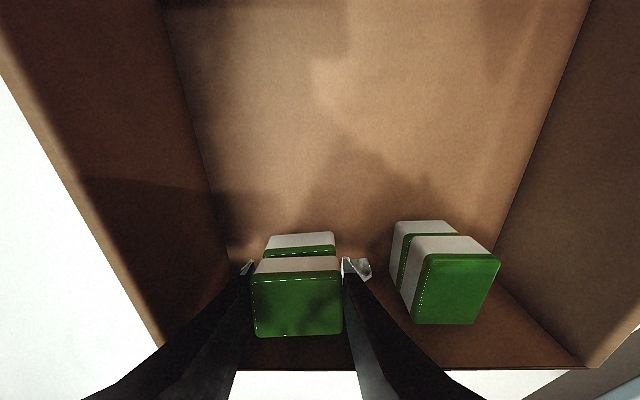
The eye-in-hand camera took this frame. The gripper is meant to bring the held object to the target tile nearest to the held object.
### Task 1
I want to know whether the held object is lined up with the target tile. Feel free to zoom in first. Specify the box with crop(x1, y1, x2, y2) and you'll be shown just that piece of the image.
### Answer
crop(210, 220, 370, 380)
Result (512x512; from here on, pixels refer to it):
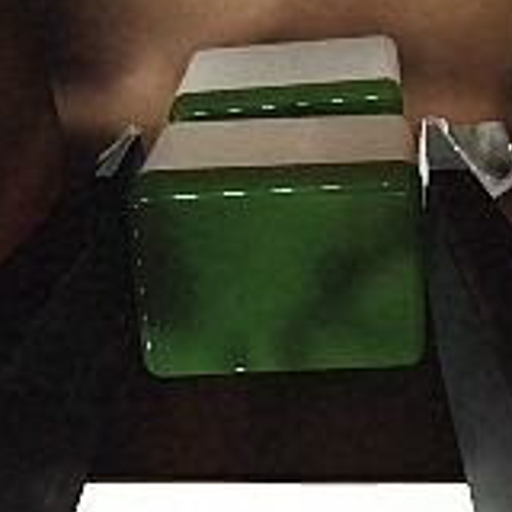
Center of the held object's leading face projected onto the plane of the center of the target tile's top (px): (293, 172)
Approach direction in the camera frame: [0.01, -0.40, 0.92]
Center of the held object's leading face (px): (290, 195)
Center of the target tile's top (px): (292, 173)
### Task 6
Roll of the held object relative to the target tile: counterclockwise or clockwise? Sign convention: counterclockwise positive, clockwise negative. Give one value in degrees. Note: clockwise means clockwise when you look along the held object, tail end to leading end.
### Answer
-3.4
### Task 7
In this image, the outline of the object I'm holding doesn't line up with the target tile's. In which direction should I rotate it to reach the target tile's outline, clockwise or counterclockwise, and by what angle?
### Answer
Counterclockwise, 3.4°.
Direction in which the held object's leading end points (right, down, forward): [-0.02, -0.20, 0.98]
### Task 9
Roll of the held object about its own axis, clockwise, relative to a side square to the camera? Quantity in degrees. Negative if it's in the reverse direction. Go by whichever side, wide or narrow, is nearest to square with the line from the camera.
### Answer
-9.2
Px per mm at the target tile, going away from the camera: 4.0
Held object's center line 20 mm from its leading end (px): (280, 276)
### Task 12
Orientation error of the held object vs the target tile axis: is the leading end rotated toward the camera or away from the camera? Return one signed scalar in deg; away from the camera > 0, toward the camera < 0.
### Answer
11.9
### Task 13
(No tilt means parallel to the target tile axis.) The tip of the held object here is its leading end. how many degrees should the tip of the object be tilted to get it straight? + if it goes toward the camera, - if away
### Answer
+11.9°
